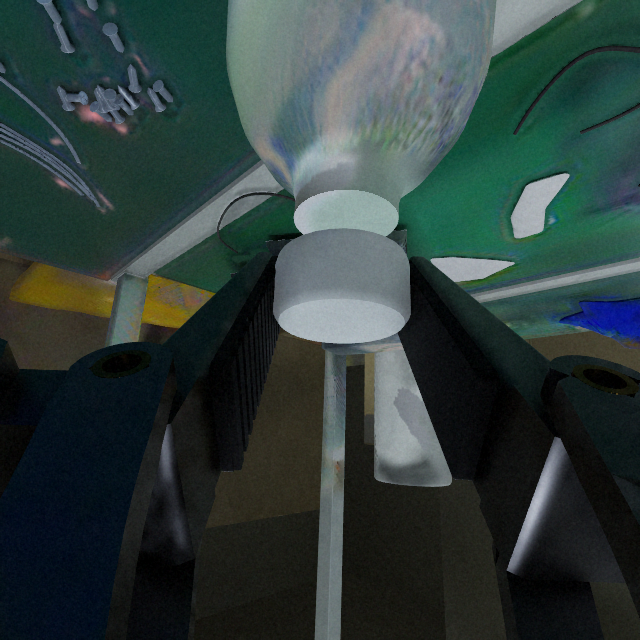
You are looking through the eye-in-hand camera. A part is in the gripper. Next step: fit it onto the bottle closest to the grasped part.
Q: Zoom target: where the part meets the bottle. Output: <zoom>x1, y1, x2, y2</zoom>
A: <zoom>210, 170, 450, 410</zoom>
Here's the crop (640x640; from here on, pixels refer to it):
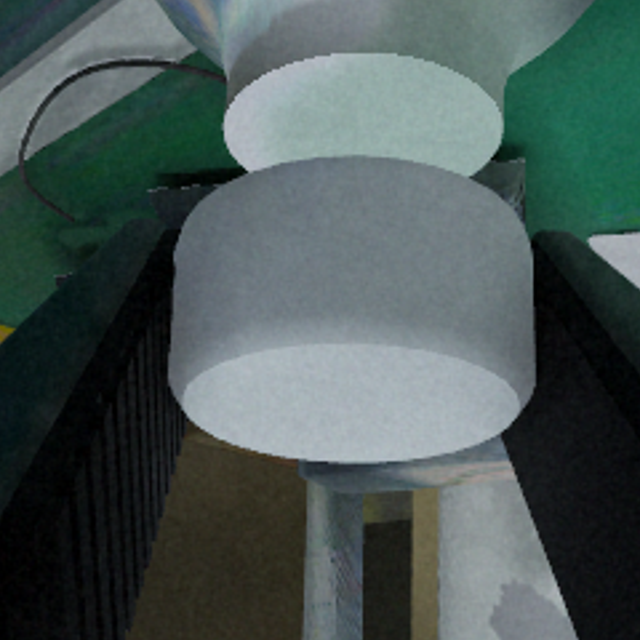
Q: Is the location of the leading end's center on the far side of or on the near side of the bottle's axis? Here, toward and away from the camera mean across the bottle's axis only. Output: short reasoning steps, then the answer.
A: Leading end at (351, 256), bottle at (361, 138)
Gap along the axis ≈ 14.9 mm
Pushed straight on, it lands at (354, 127)
Its miss has a component of 10.1 px to the near side
Scale that way ≈ 5.05 px/mm
Offset = 10.1 / 5.05 = 2.0 mm
Final answer: near side
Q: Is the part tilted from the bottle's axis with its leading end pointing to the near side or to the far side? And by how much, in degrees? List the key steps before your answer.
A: If it were straight, the part would be seen about 65° from end-on
It's seen about 61° from end-on
Its back end leans 65 - 61 = 4° to the near side, so its leading end points to the far side
Final answer: 4 degrees to the far side
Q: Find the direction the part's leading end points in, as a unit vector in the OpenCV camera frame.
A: [0.03, -0.93, 0.36]
